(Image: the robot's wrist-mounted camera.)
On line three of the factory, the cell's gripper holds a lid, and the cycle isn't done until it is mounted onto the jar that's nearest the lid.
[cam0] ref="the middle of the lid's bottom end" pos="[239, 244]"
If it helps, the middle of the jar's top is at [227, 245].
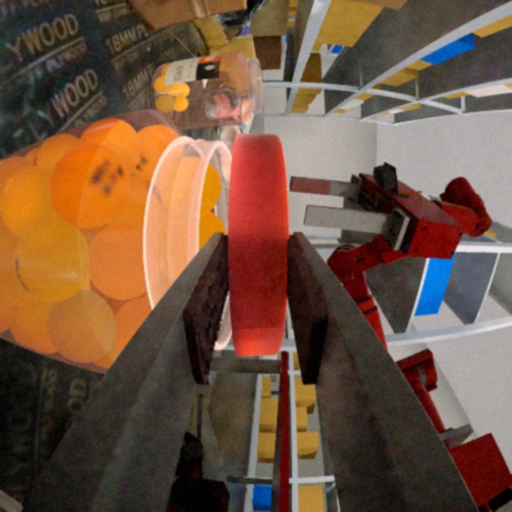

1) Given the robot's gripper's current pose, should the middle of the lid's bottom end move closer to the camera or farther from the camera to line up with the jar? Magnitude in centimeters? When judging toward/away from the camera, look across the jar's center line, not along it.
Unclear from this view: probably between 0.40 cm closer and 1.00 cm farther. A closer look or another angle would help.
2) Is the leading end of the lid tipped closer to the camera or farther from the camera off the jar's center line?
Closer
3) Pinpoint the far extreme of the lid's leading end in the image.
[244, 244]
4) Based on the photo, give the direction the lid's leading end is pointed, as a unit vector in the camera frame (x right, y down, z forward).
[-1.00, 0.00, 0.00]
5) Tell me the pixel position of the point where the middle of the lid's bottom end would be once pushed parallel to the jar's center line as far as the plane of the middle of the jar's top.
[226, 244]
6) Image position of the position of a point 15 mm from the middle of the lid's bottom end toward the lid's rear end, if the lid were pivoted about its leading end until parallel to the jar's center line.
[265, 244]
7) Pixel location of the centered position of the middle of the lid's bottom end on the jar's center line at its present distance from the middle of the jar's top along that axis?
[240, 245]
